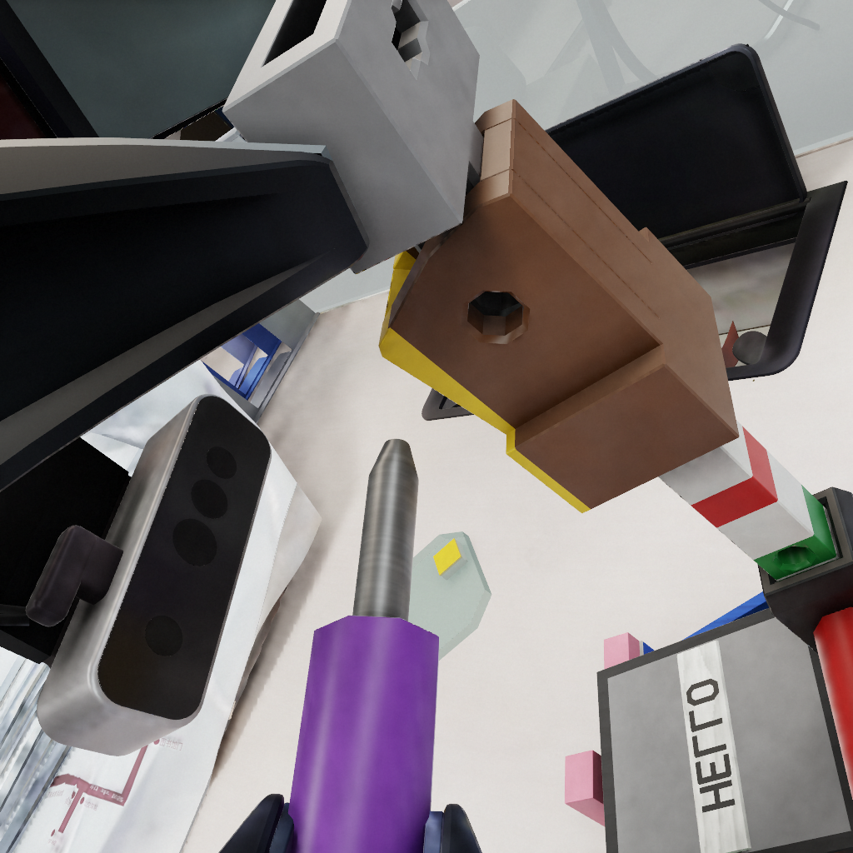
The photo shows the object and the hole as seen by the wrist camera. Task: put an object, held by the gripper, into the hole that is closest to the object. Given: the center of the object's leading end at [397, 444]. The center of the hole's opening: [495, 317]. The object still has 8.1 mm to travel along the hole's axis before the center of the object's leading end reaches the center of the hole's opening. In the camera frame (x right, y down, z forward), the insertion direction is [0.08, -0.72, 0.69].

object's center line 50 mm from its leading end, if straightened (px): [346, 795]
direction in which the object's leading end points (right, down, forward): [0.06, -0.79, 0.60]
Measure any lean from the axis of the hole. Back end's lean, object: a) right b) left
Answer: a
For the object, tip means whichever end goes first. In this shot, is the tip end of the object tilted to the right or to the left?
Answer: It's tilted to the left.
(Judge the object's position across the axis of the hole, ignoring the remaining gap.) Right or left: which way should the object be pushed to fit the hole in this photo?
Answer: It should be pushed to the right.
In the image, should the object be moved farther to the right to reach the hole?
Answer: Yes
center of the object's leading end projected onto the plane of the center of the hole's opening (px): [402, 404]
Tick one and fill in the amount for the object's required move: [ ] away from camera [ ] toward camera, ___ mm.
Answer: Toward camera, 18 mm
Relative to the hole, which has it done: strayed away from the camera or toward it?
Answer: away
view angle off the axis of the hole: 39°
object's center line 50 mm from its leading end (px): [361, 813]
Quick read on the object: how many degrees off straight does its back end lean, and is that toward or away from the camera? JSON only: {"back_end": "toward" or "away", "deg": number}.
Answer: {"back_end": "away", "deg": 6}
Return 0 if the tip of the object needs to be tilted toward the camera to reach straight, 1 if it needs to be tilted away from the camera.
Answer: 1
